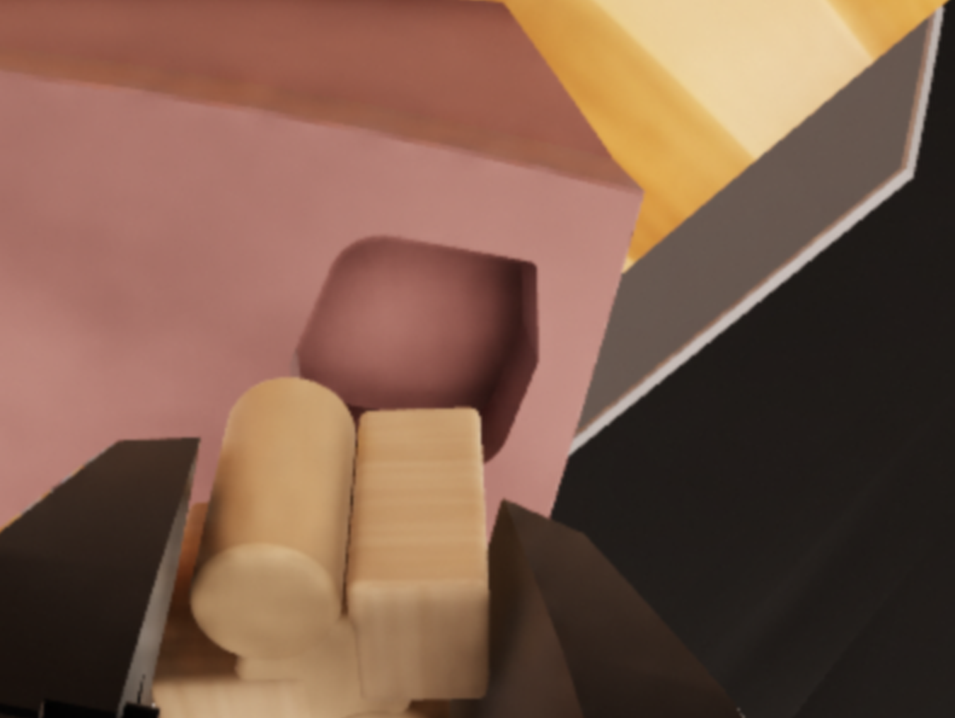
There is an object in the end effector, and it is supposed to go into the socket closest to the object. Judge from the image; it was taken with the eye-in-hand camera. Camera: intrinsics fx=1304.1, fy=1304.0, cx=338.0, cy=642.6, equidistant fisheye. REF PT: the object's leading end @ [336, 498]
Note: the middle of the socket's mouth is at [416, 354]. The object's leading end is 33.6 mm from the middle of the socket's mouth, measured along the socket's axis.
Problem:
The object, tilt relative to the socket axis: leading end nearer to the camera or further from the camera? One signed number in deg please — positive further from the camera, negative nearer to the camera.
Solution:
-10
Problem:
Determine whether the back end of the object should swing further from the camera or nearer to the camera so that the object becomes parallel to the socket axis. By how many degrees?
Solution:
nearer, 10°
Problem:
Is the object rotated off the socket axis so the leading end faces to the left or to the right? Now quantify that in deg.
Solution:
right, 4°
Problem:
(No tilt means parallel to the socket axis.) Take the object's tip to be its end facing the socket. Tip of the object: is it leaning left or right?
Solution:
Right.
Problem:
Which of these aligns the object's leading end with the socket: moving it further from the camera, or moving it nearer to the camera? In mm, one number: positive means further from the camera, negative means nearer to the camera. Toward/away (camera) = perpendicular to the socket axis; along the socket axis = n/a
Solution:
-2.3
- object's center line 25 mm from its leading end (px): [319, 674]
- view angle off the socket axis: 20°
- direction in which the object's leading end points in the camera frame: [0.06, -0.67, 0.74]
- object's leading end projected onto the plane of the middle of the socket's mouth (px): [338, 377]
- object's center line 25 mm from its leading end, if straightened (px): [334, 633]
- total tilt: 10°
